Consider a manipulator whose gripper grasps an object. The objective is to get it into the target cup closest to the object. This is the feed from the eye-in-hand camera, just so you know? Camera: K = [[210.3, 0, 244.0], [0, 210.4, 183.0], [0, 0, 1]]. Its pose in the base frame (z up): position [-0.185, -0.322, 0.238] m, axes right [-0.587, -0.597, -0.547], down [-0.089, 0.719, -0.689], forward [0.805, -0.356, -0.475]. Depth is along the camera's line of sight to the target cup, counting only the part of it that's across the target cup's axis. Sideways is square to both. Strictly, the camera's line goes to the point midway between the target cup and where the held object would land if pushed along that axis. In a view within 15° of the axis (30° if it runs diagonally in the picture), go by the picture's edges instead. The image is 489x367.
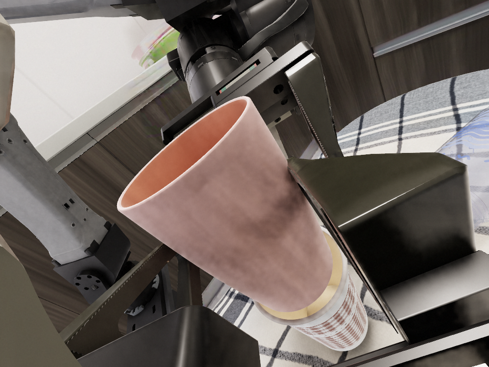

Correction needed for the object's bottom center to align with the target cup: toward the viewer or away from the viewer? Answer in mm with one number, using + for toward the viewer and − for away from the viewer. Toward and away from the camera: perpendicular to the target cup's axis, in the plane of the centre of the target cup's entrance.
-2.9
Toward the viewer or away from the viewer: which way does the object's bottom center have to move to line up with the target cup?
Away
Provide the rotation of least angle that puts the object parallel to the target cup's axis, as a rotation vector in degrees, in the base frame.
[0, -1, 0]
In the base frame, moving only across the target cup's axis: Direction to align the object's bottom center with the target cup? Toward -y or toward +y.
-y
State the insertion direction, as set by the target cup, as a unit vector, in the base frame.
[0.00, 0.00, -1.00]
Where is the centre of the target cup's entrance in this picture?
[291, 264]
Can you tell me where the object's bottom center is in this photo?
[290, 266]
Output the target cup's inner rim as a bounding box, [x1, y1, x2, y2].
[250, 224, 342, 318]
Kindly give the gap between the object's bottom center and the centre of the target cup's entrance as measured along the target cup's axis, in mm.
3.8
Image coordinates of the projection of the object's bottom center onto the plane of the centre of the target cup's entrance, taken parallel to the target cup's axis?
[292, 268]
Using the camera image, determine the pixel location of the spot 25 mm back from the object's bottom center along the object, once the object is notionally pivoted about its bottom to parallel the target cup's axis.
[272, 246]
